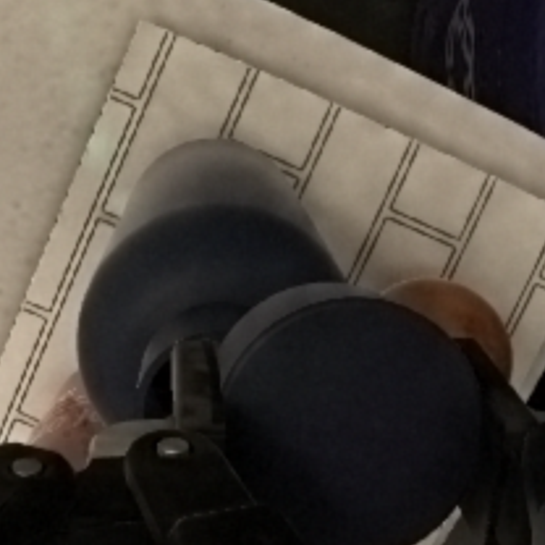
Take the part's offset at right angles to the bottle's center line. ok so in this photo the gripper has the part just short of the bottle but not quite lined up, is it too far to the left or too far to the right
too far to the right
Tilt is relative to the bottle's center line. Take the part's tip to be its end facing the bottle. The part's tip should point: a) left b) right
b
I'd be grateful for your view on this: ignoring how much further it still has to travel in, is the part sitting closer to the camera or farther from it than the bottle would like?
closer
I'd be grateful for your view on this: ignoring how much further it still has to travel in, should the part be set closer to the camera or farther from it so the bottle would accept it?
farther
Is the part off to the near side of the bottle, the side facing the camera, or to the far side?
near
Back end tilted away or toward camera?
toward
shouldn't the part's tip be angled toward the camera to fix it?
yes
